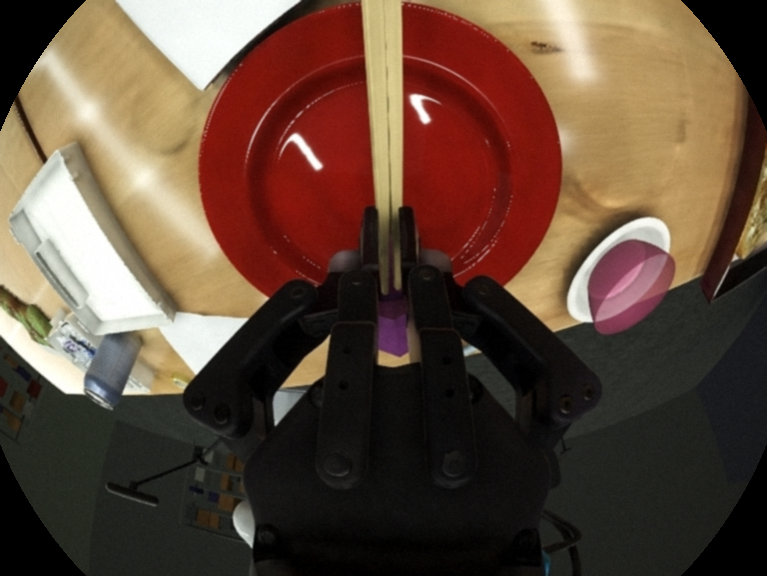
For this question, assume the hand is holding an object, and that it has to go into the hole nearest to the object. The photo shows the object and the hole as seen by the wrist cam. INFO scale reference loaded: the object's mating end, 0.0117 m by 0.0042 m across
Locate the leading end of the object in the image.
x=391, y=289
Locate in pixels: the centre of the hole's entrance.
x=391, y=297
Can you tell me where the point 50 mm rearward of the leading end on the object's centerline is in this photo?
x=389, y=210
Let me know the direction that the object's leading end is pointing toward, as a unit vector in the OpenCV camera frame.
[0.04, 0.70, 0.72]
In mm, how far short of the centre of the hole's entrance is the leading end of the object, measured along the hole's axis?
3.7 mm
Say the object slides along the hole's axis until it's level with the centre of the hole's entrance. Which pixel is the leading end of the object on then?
x=392, y=294
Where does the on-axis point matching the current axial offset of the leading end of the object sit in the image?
x=391, y=292
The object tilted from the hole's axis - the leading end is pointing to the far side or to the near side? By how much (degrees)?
far side, 2°
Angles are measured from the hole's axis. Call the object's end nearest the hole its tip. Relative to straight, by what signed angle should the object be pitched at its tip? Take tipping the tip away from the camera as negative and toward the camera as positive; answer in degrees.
+2°
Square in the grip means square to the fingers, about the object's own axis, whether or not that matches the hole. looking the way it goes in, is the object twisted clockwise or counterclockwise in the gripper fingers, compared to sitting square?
counterclockwise
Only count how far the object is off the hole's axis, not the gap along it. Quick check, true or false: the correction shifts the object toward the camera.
True
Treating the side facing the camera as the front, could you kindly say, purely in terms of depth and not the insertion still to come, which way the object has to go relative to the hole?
Toward the front
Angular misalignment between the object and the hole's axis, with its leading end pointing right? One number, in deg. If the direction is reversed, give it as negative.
-6
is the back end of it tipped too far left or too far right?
right
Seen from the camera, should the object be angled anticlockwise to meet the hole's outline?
No
